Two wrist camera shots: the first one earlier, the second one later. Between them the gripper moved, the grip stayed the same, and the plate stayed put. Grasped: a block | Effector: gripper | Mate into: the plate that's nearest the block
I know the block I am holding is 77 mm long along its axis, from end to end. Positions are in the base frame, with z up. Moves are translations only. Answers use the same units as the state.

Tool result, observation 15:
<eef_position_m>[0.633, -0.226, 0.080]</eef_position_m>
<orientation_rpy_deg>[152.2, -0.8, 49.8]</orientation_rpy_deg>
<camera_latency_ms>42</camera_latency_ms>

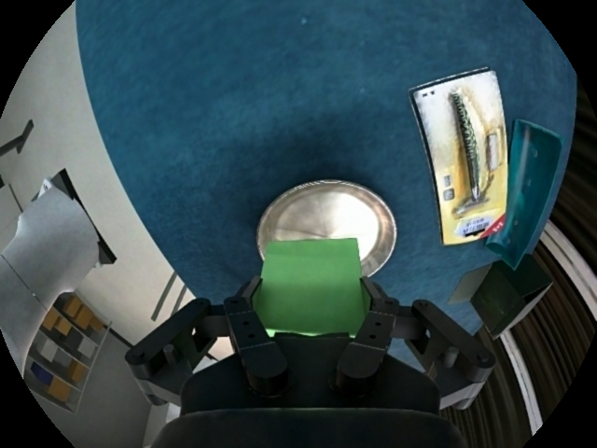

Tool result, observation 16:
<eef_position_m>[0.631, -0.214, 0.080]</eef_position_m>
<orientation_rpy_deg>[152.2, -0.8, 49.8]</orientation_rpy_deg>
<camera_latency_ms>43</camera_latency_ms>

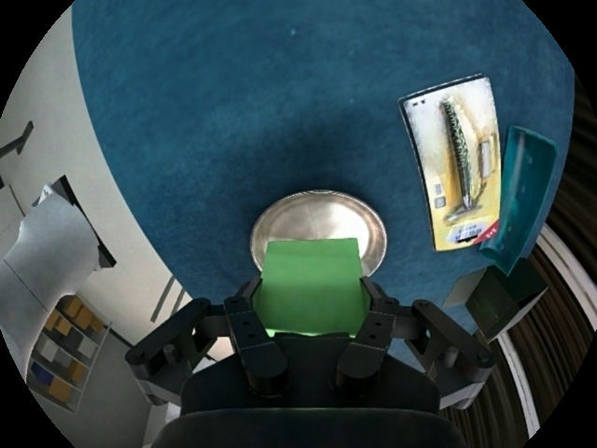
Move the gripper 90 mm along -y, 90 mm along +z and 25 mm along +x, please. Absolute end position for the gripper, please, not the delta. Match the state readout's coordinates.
[0.656, -0.304, 0.170]
